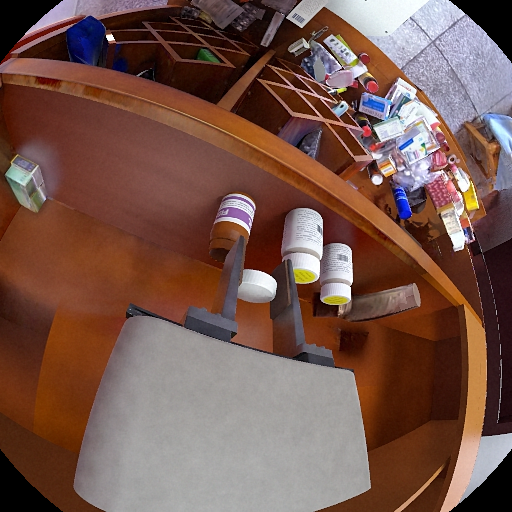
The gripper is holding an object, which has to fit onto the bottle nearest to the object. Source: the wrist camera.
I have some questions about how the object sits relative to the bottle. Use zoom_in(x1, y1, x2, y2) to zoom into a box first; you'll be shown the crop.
zoom_in(200, 170, 360, 330)
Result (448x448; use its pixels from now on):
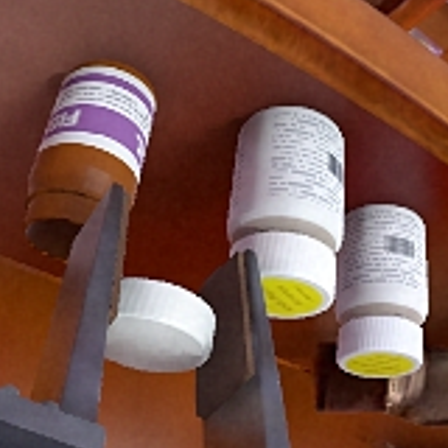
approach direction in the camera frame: [0.17, -0.86, 0.48]
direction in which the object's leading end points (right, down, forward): [0.18, -0.81, 0.56]
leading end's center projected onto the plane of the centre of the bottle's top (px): (165, 237)
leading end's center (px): (151, 313)
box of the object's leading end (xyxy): [88, 278, 215, 342]
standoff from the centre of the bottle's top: 2.51 cm

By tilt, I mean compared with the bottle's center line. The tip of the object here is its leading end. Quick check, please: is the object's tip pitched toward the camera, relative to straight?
No

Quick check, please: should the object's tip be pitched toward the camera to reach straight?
Yes

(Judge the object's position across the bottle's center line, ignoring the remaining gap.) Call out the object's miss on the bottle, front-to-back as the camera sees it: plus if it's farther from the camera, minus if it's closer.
-18.1 mm
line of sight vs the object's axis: 62 degrees
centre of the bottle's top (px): (66, 242)
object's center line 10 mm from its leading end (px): (144, 344)
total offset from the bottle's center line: 3.52 cm
